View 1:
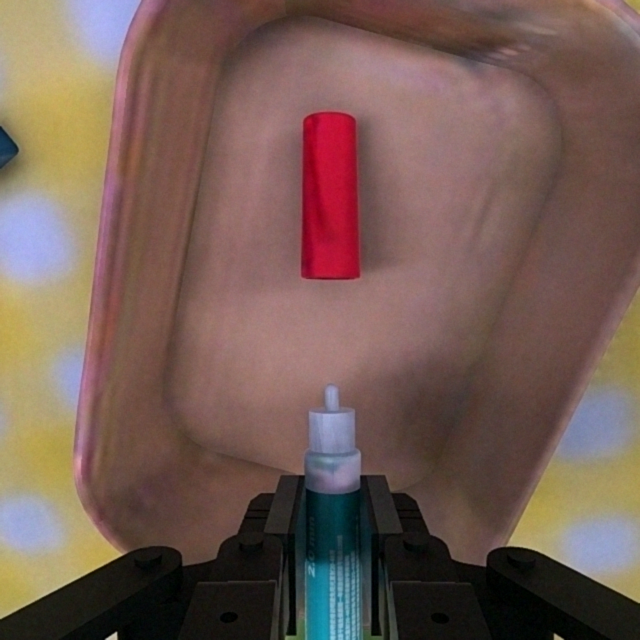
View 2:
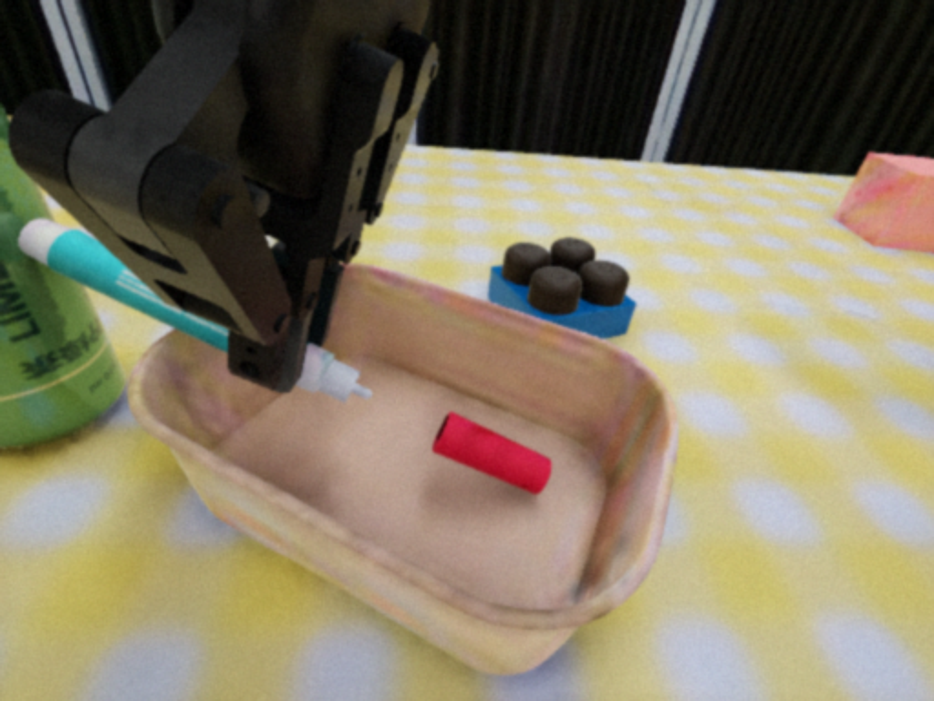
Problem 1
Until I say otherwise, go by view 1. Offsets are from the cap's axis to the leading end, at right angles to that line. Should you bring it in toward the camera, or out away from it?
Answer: Out away from it
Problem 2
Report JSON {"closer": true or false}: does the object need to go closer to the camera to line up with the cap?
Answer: {"closer": false}
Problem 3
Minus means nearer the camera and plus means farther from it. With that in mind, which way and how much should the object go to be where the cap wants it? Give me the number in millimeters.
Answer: +1.7 mm
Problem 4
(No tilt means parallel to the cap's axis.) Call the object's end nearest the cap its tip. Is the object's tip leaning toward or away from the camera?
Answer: It's leaning away from the camera.
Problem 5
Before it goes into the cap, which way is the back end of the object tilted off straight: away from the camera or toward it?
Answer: The back end is tilted 2° toward the camera.
